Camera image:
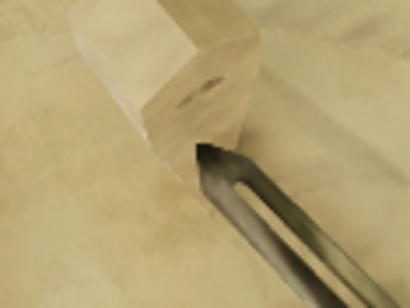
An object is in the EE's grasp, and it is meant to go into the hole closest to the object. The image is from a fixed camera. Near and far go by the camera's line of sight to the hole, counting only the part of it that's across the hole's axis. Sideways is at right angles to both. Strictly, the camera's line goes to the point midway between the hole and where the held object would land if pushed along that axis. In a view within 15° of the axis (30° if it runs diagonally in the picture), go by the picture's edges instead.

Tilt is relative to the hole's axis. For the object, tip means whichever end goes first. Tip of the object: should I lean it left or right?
Right.

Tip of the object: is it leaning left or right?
Left.

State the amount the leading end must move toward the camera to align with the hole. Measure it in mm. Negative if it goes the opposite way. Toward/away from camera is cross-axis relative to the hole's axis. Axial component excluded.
1

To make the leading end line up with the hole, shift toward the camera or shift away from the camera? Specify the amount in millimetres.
toward, 1 mm

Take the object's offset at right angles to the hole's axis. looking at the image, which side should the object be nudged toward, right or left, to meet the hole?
right

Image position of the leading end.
(197, 143)

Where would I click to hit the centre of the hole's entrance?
(202, 89)

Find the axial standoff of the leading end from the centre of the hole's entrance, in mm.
7 mm

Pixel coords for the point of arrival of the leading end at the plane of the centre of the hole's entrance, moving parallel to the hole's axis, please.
(173, 113)
